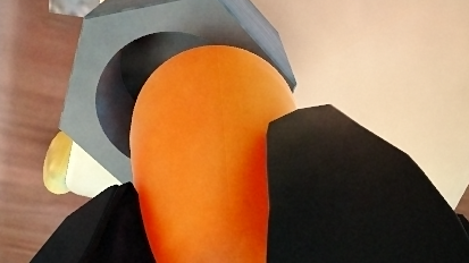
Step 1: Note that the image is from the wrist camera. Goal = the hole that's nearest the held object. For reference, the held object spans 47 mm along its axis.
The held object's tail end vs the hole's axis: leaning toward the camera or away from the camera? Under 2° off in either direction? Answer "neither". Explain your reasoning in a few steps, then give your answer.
Leading end at [216, 118]
30 mm back along its center line: [225, 215]
If it were straight, that would be at [211, 203]
The difference has a component of 11.1 px away from the camera
At about 5.05 px/mm, that's 11.1 / 5.05 = 2.2 mm
Its tail end leans asin(2.2 / 30) = 4° that way, so its leading end points toward the camera
=> Away

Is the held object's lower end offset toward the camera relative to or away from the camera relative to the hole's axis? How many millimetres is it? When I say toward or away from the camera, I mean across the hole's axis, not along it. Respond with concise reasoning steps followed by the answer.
Leading end at [216, 118], hole at [174, 107]
Gap along the axis ≈ 5.6 mm
Pushed straight in, it lands at [217, 107]
Its miss has a component of 6.5 px toward the camera
Scale that way ≈ 3.79 px/mm
Offset = 6.5 / 3.79 = 1.7 mm
=> 1.7 mm toward

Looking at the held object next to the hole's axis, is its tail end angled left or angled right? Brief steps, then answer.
Leading end at [216, 118]
30 mm back along its center line: [225, 215]
If it were straight, that would be at [211, 203]
The difference has a component of 16.5 px right
At about 6.08 px/mm, that's 16.5 / 6.08 = 2.7 mm
Its tail end leans asin(2.7 / 30) = 5° that way, so its leading end points left
=> Right

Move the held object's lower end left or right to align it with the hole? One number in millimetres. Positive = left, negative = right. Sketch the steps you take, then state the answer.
Leading end at [216, 118], hole at [174, 107]
Gap along the axis ≈ 5.6 mm
Pushed straight in, it lands at [217, 107]
Its miss has a component of 41.6 px right
Scale that way ≈ 4.21 px/mm
Offset = 41.6 / 4.21 = 9.9 mm
=> 9.9

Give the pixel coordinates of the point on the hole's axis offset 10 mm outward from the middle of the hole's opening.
[169, 127]

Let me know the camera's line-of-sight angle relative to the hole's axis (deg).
27
